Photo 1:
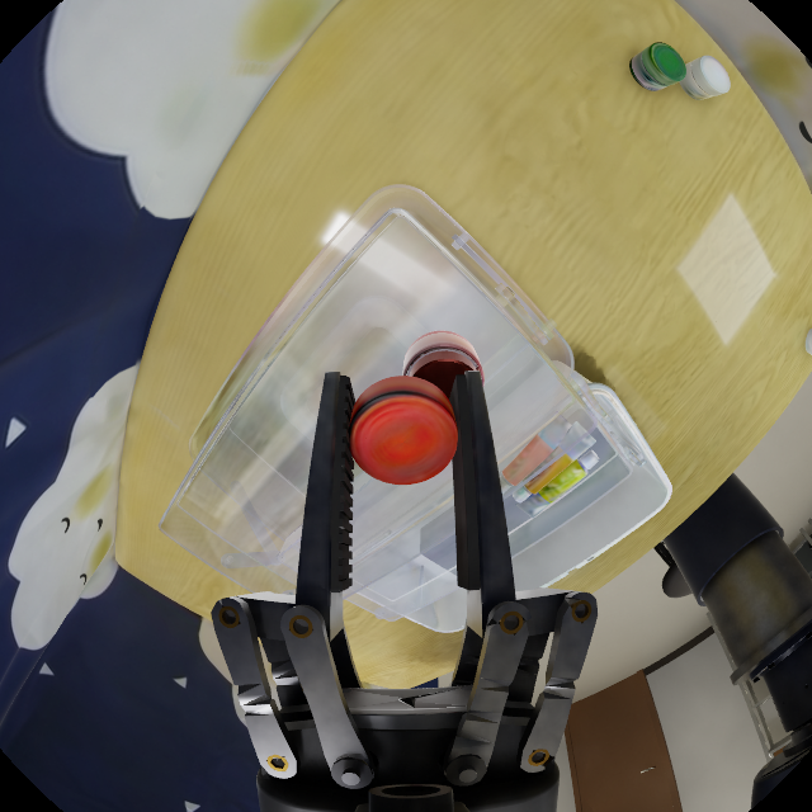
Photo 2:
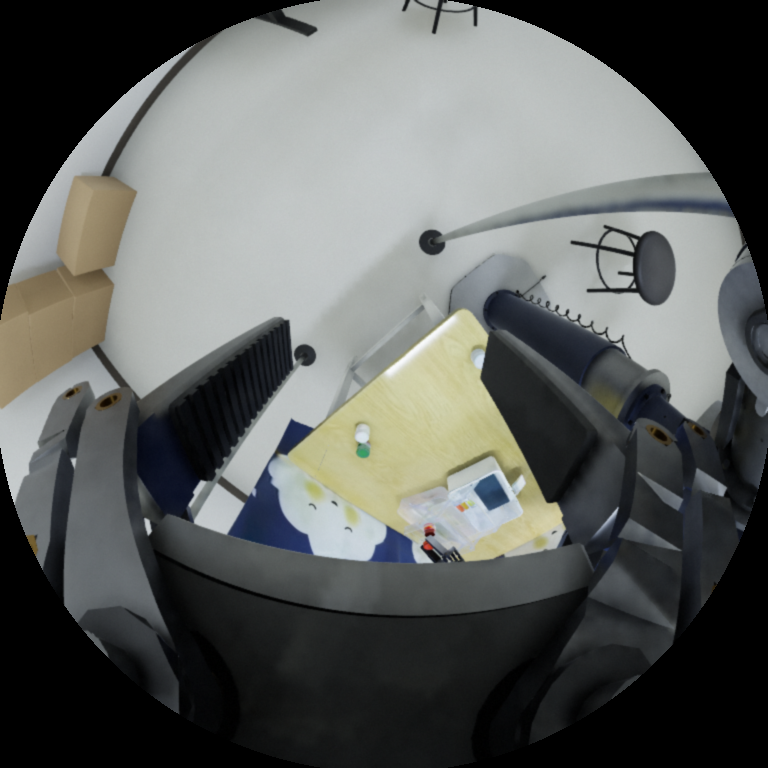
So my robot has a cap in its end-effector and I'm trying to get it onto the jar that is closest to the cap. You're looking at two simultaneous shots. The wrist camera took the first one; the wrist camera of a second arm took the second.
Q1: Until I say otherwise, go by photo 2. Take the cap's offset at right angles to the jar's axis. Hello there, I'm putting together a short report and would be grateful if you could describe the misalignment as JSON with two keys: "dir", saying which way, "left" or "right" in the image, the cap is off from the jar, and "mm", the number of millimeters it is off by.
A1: {"dir": "left", "mm": 3.5}
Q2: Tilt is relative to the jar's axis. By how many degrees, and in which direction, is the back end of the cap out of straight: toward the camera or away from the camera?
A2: 3°, toward the camera
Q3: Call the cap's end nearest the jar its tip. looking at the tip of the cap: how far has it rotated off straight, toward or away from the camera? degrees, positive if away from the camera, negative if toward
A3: +3°
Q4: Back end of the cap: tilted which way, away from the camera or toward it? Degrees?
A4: Toward the camera, 3°
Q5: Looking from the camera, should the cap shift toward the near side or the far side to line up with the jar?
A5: Near side
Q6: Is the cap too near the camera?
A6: No
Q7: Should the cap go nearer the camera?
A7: Yes
